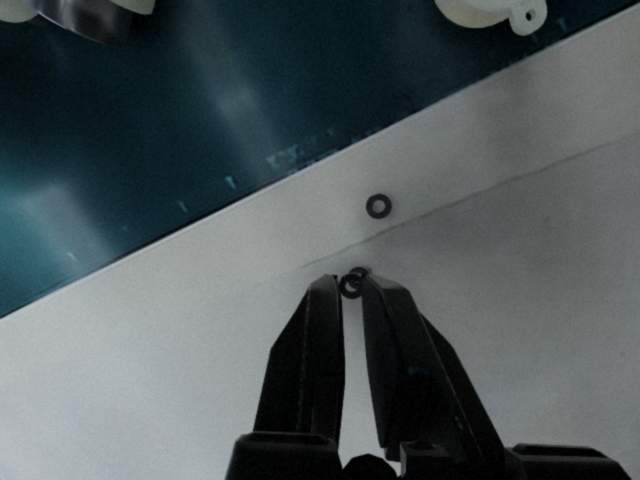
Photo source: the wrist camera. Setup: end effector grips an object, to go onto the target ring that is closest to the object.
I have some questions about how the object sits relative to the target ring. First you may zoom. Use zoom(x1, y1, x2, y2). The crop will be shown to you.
zoom(310, 220, 410, 320)
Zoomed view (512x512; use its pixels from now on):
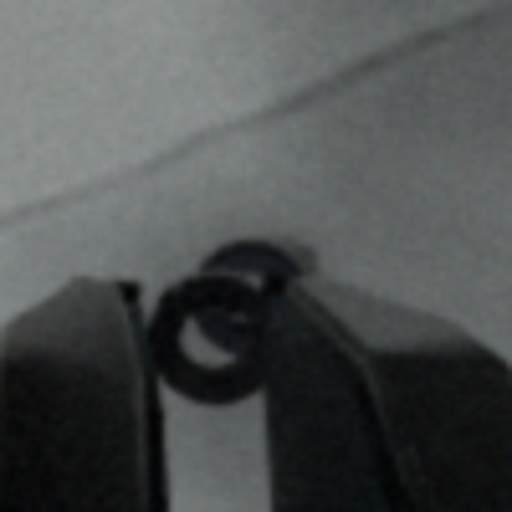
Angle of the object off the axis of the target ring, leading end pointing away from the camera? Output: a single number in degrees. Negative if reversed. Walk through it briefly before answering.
Leading end at (214, 332)
10 mm back along its center line: (226, 378)
If it were straight, that would be at (221, 398)
The difference has a component of 18.3 px nearer to the camera
At about 13.98 px/mm, that's 18.3 / 13.98 = 1.3 mm
Its back end leans asin(1.3 / 10) = 7° that way, so its leading end points further from the camera
Final answer: 7
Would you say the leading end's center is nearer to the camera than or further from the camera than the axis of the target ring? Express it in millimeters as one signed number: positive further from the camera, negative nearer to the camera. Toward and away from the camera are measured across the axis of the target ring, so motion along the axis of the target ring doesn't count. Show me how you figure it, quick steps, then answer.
Leading end at (214, 332), target ring at (251, 304)
Gap along the axis ≈ 11.7 mm
Pushed straight on, it lands at (207, 268)
Its miss has a component of 40.7 px nearer to the camera
Scale that way ≈ 11.74 px/mm
Offset = 40.7 / 11.74 = 3.5 mm
Final answer: -3.5
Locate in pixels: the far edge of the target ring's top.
(258, 358)
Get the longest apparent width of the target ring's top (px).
121 px
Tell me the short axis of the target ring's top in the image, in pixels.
110 px
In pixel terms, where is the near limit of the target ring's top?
(243, 248)
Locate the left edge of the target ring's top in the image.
(191, 311)
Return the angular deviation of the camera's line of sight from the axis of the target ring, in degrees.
24°
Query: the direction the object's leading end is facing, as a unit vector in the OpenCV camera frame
[0.03, -0.15, 0.99]
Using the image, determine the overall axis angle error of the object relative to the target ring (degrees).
8°
